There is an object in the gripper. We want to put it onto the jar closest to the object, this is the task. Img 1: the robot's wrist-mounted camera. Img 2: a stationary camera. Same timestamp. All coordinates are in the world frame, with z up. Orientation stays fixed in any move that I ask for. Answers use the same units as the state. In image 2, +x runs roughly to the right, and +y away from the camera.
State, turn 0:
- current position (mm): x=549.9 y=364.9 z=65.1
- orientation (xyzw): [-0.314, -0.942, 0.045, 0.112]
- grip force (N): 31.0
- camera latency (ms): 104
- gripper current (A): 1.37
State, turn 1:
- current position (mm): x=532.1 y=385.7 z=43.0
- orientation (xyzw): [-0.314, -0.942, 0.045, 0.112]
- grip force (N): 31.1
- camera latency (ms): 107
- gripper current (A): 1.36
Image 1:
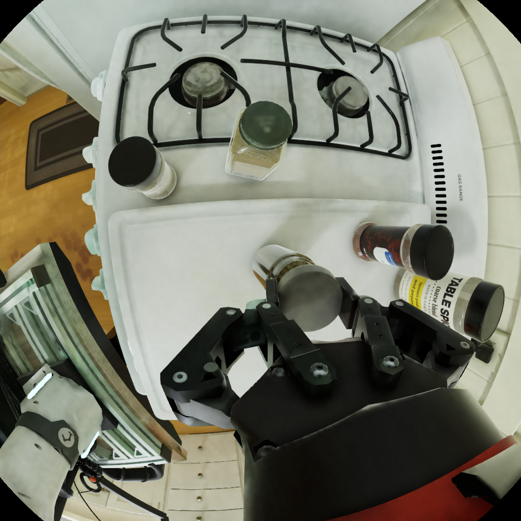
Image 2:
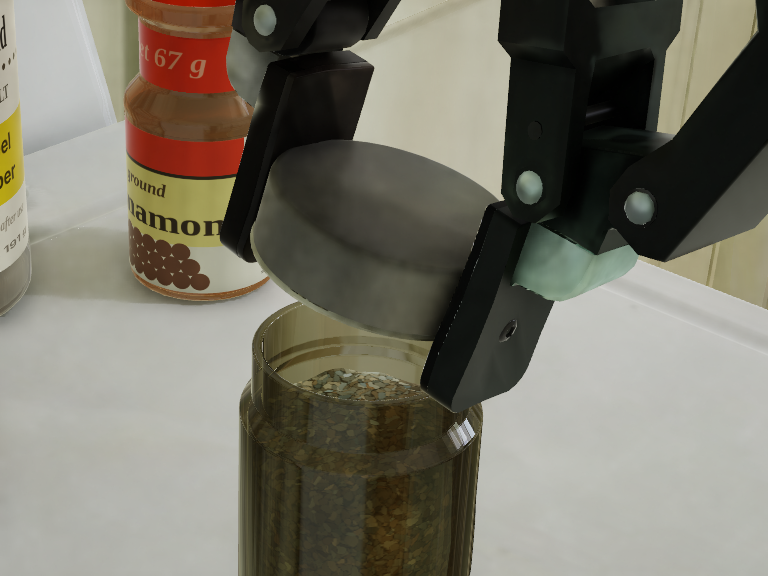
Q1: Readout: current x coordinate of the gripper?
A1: 532.1 mm

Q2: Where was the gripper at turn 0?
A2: x=549.9 y=364.9 z=65.1

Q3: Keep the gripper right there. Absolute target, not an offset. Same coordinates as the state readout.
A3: x=532.1 y=385.7 z=43.0
